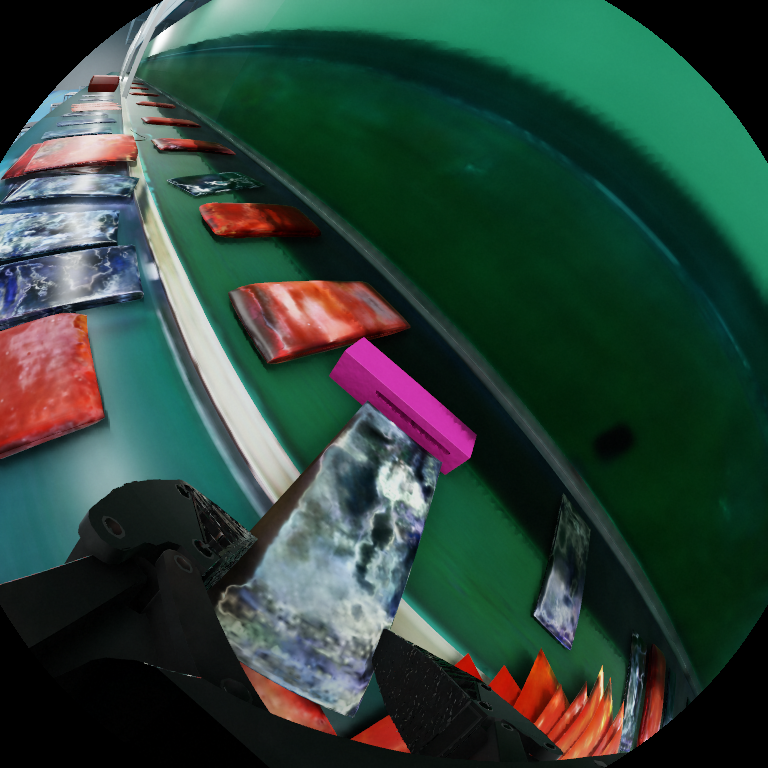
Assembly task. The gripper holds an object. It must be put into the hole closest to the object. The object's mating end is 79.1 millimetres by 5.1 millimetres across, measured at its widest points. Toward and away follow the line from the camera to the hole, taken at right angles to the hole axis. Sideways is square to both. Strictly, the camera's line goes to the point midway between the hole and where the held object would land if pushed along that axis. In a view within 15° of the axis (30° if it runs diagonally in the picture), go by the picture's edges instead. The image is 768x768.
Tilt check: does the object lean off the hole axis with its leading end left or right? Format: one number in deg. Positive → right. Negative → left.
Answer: -3
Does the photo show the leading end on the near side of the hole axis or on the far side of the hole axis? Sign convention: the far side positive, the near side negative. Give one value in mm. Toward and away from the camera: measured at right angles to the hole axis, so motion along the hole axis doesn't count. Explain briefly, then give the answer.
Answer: Leading end at (404, 432), hole at (412, 423)
Gap along the axis ≈ 8.6 mm
Pushed straight in, it lands at (408, 426)
Its miss has a component of 4.6 px to the far side
Scale that way ≈ 0.94 px/mm
Offset = 4.6 / 0.94 = 4.9 mm
Final answer: 4.9
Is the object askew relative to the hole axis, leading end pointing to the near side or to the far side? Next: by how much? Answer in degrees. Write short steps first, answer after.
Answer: Leading end at (404, 432)
50 mm back along its center line: (386, 469)
If it were straight, that would be at (378, 474)
The difference has a component of 7.6 px to the near side
At about 0.95 px/mm, that's 7.6 / 0.95 = 8.0 mm
Its tail end leans asin(8.0 / 50) = 9° that way, so its leading end points to the far side
Final answer: Far side, 9 degrees
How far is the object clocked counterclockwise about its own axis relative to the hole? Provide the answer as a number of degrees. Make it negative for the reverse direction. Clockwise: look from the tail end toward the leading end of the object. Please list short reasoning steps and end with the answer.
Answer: Across its leading end, its midline runs from (367, 400) to (441, 463)
Matched to the hole, that would run from (367, 400) to (441, 463)
So it's rolled about 0°
Final answer: 0
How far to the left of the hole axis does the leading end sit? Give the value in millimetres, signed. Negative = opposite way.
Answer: 1.6
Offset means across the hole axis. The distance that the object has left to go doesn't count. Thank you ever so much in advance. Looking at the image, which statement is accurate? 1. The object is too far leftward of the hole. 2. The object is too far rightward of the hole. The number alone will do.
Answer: 1
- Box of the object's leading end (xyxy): [367, 400, 442, 462]
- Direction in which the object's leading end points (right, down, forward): [0.30, -0.34, 0.89]
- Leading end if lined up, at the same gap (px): (409, 429)
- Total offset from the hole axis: 5.1 mm
